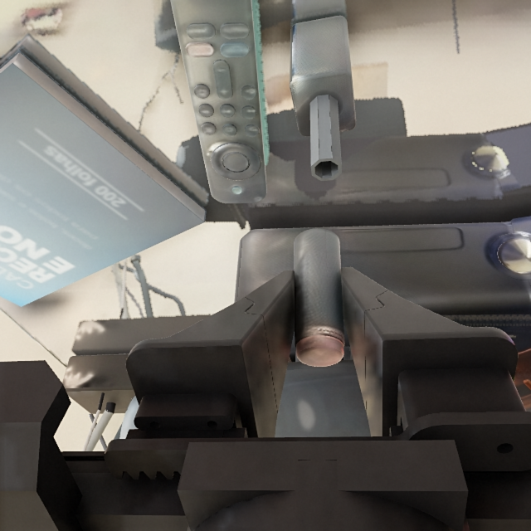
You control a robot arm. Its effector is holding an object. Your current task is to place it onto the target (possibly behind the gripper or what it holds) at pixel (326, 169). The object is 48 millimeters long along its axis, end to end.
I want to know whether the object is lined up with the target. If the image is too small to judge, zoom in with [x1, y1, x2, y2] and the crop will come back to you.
[180, 120, 440, 380]
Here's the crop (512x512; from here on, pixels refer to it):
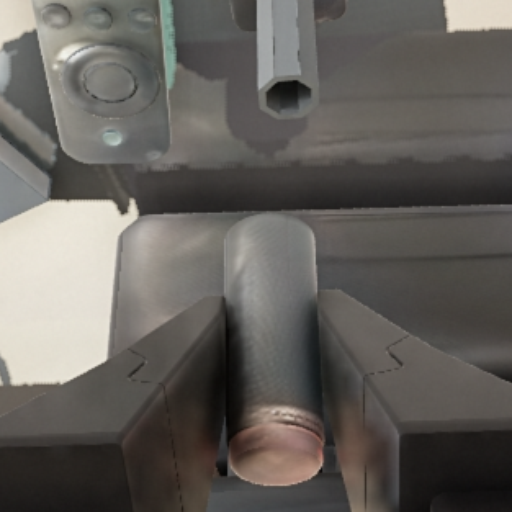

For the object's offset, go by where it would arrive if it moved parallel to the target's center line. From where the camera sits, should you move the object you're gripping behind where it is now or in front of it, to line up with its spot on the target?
In front

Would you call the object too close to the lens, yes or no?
No

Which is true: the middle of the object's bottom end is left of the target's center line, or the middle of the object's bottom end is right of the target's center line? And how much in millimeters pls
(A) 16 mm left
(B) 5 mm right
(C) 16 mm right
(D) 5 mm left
D

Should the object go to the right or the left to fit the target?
It should go to the right.
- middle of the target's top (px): (288, 97)
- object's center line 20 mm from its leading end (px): (271, 329)
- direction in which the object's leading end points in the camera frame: [0.04, -0.81, 0.59]

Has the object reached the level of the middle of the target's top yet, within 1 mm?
no
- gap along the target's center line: 32 mm
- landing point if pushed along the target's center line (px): (266, 122)
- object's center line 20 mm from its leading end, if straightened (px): (271, 330)
